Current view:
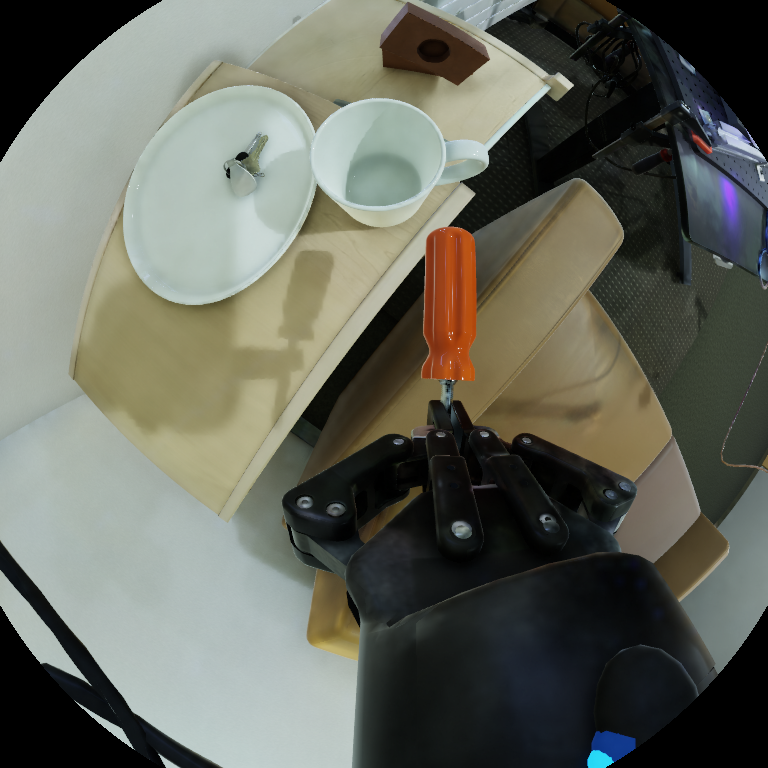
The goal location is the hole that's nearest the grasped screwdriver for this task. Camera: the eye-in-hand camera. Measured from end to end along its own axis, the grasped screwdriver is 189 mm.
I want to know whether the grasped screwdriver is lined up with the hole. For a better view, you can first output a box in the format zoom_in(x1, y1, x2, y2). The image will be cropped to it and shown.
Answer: zoom_in(230, 0, 700, 470)
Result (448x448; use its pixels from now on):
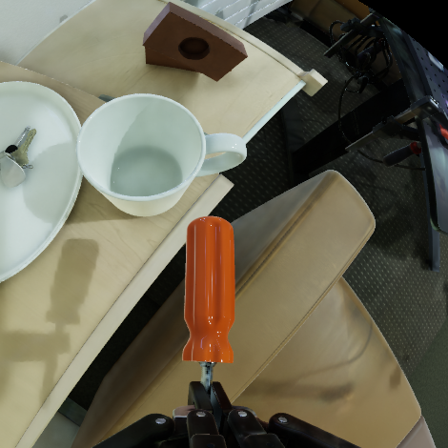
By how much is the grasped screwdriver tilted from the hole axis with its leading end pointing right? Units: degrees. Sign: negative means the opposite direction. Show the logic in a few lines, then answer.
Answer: Leading end at (209,223)
50 mm back along its center line: (209,301)
If it were straight, that would be at (210,301)
The difference has a component of 0.4 px left
At about 1.73 px/mm, that's 0.4 / 1.73 = 0.2 mm
Its back end leans asin(0.2 / 50) = 0° that way
Answer: 0
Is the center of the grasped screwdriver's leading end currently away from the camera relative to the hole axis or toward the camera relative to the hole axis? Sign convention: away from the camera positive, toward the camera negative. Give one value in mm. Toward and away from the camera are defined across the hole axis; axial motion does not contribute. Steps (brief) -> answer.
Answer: Leading end at (209,223), hole at (194,48)
Gap along the axis ≈ 239.0 mm
Pushed straight in, it lands at (195,42)
Its miss has a component of 6.5 px toward the camera
Scale that way ≈ 0.71 px/mm
Offset = 6.5 / 0.71 = 9.2 mm
Answer: -9.2
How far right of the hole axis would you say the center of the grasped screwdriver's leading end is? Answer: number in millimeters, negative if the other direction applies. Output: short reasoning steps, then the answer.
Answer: Leading end at (209,223), hole at (194,48)
Gap along the axis ≈ 239.0 mm
Pushed straight in, it lands at (195,42)
Its miss has a component of 2.4 px right
Scale that way ≈ 0.97 px/mm
Offset = 2.4 / 0.97 = 2.5 mm
Answer: 2.5
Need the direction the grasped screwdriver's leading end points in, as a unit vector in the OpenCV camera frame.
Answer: [0.05, -1.00, -0.02]
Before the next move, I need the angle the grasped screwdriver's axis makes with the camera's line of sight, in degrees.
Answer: 63°
